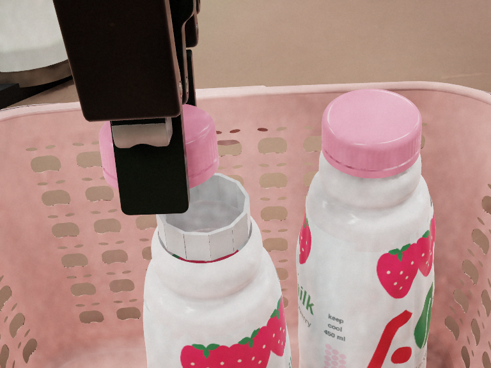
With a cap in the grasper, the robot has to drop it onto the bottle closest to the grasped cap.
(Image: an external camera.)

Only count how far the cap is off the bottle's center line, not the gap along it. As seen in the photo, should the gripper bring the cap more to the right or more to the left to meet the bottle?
It should bring it more to the right.
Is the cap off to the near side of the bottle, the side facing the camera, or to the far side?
near
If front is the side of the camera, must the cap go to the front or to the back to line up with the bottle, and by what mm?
To the back, 2.2 mm.
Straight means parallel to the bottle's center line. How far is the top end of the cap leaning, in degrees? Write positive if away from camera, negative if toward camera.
+11.6°
